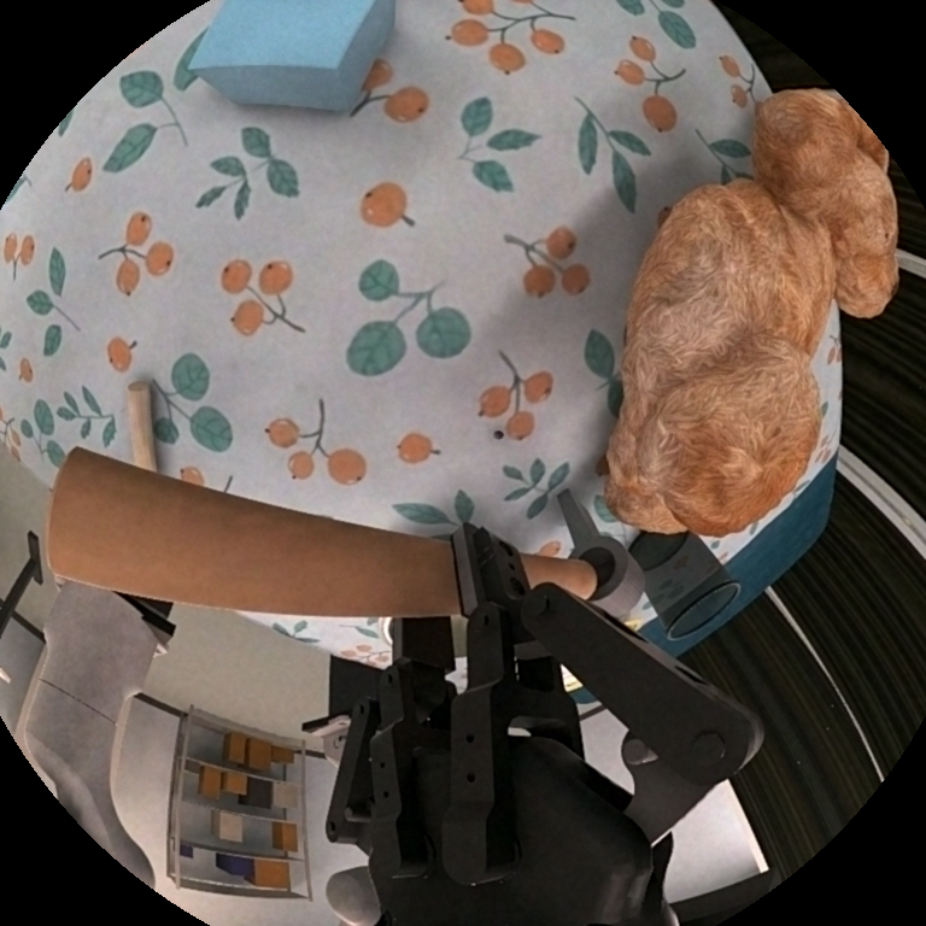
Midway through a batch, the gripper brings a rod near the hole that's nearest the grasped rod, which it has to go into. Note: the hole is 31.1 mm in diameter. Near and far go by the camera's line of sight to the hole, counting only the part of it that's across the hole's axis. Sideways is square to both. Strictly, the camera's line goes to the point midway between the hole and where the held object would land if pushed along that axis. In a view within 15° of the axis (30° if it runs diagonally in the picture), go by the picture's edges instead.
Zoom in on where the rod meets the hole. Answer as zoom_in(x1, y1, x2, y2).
zoom_in(470, 490, 670, 690)
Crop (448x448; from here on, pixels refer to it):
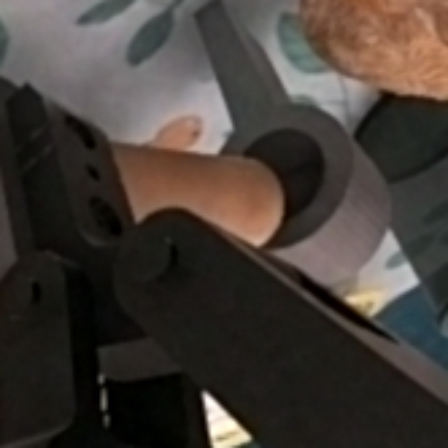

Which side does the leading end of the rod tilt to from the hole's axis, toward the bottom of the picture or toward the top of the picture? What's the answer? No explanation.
up

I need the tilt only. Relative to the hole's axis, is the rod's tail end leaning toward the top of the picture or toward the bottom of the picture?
down

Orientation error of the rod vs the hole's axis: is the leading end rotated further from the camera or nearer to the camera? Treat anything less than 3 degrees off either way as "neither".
further

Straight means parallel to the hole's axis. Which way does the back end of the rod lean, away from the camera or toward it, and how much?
Toward the camera, 16.6 degrees.

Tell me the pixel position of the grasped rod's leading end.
(240, 204)

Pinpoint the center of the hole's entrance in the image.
(277, 175)

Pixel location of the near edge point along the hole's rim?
(311, 202)

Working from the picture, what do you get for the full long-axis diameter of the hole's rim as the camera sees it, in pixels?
104

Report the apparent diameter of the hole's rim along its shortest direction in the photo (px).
84

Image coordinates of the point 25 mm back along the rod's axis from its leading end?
(205, 205)

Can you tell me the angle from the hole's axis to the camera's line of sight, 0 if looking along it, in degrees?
32.6

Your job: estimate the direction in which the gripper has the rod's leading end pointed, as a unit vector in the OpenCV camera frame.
[0.64, 0.27, 0.72]

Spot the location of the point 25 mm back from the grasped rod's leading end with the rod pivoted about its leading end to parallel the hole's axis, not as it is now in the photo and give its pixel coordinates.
(200, 173)

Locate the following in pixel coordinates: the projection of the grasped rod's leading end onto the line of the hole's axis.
(263, 162)

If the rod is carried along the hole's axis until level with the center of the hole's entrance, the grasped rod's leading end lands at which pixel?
(255, 216)
